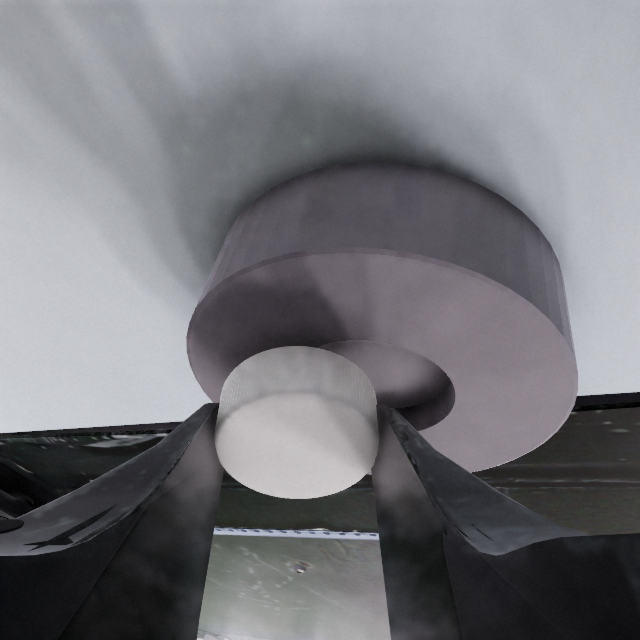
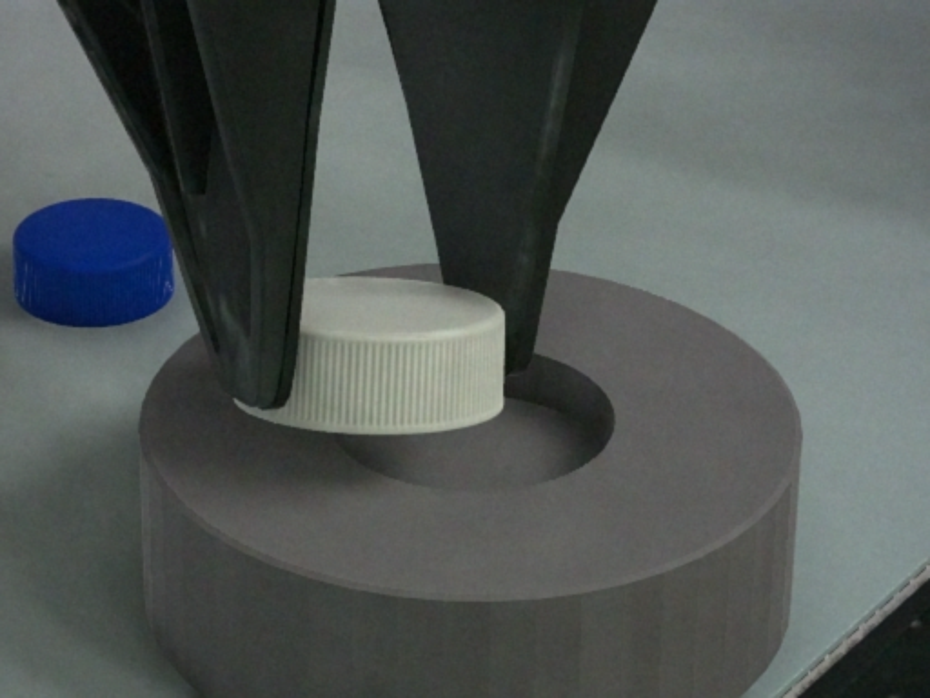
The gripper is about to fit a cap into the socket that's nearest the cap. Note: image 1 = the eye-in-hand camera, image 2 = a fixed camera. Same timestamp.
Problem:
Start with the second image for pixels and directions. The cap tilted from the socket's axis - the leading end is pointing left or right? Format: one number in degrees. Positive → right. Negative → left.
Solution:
-1
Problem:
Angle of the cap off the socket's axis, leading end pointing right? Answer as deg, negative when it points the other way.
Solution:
-1
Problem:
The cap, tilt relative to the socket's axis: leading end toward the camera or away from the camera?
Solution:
Toward
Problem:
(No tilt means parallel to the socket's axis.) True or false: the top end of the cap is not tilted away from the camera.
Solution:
False
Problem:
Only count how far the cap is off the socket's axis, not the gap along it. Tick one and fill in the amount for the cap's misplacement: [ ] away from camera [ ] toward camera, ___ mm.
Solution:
Toward camera, 9 mm
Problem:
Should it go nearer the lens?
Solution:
No
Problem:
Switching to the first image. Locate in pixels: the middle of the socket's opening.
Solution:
[370, 392]
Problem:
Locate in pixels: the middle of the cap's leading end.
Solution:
[298, 405]
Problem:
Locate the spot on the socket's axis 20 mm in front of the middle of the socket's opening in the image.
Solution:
[361, 456]
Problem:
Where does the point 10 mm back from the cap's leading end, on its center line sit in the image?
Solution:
[297, 433]
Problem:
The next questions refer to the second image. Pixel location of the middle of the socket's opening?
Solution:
[470, 415]
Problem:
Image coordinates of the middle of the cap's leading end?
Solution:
[368, 401]
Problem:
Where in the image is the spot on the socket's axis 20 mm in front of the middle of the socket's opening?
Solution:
[472, 307]
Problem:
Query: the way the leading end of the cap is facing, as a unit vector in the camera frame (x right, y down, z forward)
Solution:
[-0.04, 0.97, 0.23]
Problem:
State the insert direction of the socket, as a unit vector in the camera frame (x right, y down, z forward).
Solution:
[-0.01, 0.87, 0.49]
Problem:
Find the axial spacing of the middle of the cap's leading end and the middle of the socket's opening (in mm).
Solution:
8 mm
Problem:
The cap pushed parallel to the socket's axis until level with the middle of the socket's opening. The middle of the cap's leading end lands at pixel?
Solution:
[368, 444]
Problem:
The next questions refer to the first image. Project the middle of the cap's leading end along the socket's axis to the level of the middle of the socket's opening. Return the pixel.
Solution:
[304, 381]
